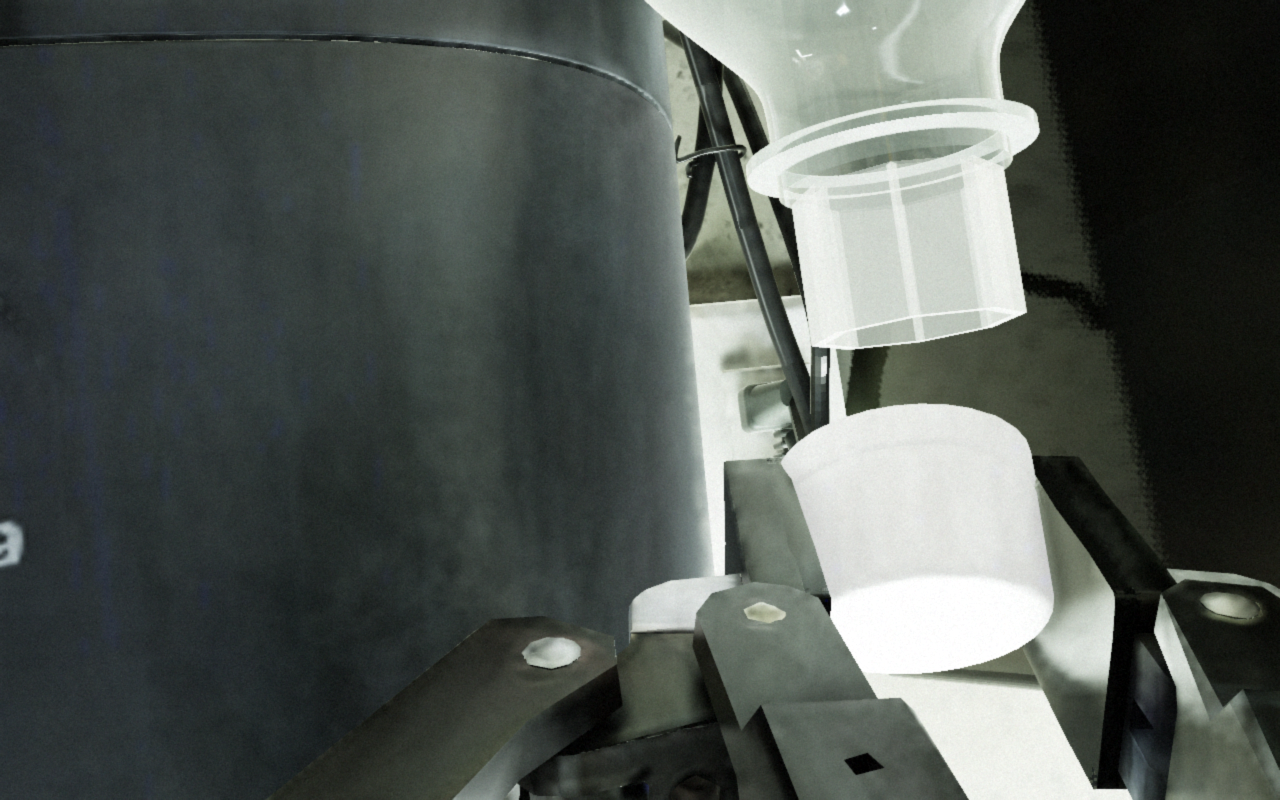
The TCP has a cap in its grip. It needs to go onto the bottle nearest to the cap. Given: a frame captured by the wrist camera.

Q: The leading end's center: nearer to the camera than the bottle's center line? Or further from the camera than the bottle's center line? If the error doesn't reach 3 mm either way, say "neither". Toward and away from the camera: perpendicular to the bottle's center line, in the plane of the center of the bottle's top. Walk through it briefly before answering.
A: Leading end at (902, 470), bottle at (917, 330)
Gap along the axis ≈ 15.2 mm
Pushed straight on, it lands at (882, 341)
Its miss has a component of 6.2 px further from the camera
Scale that way ≈ 1.06 px/mm
Offset = 6.2 / 1.06 = 5.8 mm
So: Further
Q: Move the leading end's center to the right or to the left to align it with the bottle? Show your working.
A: Leading end at (902, 470), bottle at (917, 330)
Gap along the axis ≈ 15.2 mm
Pushed straight on, it lands at (882, 341)
Its miss has a component of 36.5 px to the left
Scale that way ≈ 8.85 px/mm
Offset = 36.5 / 8.85 = 4.1 mm
So: Right
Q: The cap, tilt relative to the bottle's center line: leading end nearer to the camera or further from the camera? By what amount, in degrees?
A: Further, 28 deg
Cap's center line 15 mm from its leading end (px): (917, 588)
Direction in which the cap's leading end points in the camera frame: [-0.02, -0.84, 0.54]
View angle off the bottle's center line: 83 deg
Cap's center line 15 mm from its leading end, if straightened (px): (921, 599)
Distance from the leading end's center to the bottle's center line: 7.1 mm
